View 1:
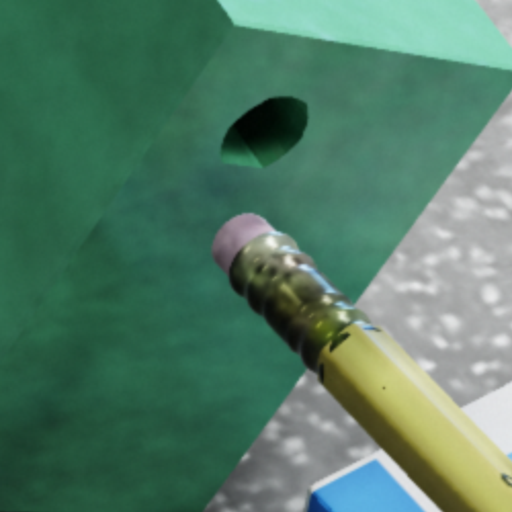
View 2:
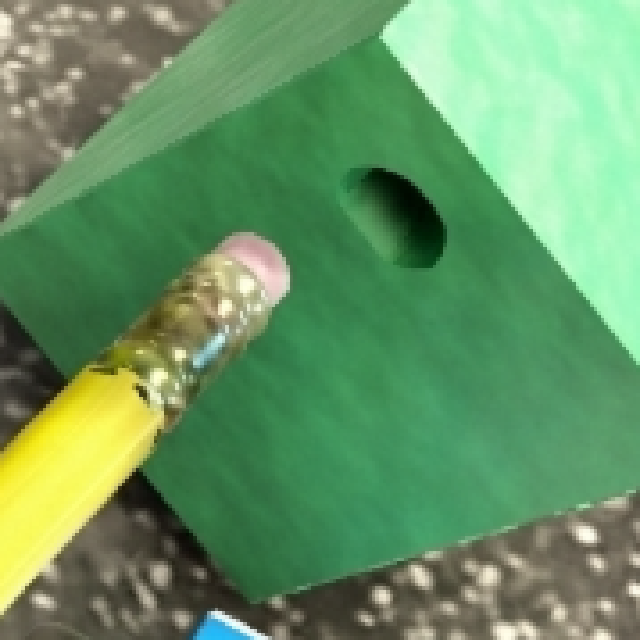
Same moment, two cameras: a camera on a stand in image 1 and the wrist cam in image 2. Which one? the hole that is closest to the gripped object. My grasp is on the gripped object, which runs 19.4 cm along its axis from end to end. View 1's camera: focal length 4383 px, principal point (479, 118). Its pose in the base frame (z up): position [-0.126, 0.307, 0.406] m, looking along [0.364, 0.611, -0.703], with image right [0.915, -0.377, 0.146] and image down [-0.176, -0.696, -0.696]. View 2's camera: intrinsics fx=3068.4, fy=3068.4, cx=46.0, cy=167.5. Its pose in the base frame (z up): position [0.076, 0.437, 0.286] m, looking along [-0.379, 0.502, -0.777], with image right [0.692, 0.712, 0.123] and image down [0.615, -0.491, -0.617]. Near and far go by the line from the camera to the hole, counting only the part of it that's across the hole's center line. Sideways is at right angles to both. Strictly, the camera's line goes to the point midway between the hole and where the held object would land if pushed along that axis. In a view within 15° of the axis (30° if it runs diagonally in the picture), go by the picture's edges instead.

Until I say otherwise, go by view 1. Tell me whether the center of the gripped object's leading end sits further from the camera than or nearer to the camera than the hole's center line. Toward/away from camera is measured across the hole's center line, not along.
Further

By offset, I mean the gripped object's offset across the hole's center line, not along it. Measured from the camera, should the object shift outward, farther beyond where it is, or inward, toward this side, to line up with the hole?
Inward

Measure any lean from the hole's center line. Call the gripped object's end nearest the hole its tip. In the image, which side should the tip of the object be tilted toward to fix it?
Right

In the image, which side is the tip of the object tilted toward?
Left

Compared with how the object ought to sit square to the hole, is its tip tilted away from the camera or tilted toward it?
Away from the camera

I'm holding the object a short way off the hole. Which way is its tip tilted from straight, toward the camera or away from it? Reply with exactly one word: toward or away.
away
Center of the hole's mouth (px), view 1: (264, 134)
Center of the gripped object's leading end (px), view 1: (235, 237)
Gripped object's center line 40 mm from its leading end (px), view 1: (471, 482)
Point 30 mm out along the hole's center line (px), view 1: (419, 351)
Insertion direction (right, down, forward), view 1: [-0.50, -0.66, 0.55]
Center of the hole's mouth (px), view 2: (391, 218)
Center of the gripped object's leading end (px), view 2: (258, 263)
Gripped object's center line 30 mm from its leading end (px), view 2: (44, 485)
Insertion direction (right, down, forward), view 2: [0.61, -0.57, 0.55]
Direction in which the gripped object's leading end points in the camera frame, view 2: [0.54, -0.49, 0.68]
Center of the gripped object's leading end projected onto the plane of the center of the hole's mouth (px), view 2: (310, 208)
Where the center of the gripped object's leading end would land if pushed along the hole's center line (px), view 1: (200, 186)

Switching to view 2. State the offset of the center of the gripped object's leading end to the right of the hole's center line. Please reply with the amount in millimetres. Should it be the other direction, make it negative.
-4.9

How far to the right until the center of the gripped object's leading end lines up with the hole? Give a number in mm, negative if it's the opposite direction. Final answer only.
4.9
